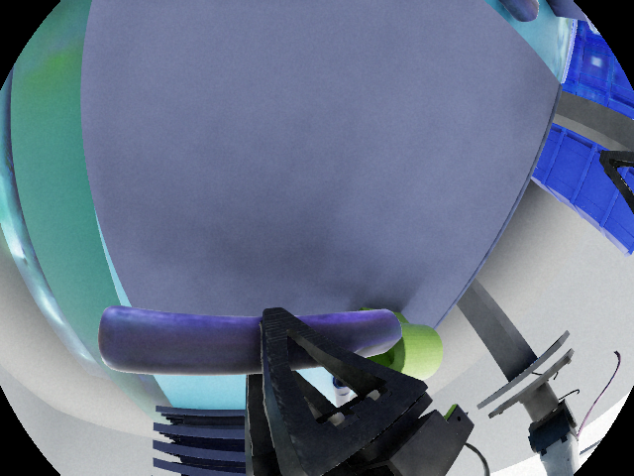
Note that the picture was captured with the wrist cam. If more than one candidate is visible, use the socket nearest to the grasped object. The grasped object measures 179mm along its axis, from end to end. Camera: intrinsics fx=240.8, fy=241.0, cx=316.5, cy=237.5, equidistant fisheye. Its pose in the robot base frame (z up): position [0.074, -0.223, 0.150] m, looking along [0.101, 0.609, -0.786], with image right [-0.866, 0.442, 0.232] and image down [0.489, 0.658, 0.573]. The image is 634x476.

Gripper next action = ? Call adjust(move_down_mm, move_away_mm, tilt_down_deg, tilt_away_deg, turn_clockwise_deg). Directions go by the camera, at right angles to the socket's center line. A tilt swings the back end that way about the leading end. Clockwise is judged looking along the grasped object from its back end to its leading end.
adjust(18.9, 10.5, -10, 0, 0)
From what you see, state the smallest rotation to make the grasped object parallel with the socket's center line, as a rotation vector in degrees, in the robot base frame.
[6, 4, -6]
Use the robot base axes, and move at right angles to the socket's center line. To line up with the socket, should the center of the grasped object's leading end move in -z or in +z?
+z
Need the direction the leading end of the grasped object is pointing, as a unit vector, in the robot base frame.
[-0.62, 0.77, -0.13]
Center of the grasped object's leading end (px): x=385, y=330
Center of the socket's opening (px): x=377, y=354
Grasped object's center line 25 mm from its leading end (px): x=361, y=335
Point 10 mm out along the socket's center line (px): x=369, y=354
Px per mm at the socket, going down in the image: 1.2
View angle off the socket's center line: 43°
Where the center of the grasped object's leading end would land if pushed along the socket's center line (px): x=389, y=331
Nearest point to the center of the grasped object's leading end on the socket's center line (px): x=374, y=354
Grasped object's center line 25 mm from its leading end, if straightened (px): x=361, y=329
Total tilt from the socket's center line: 10°
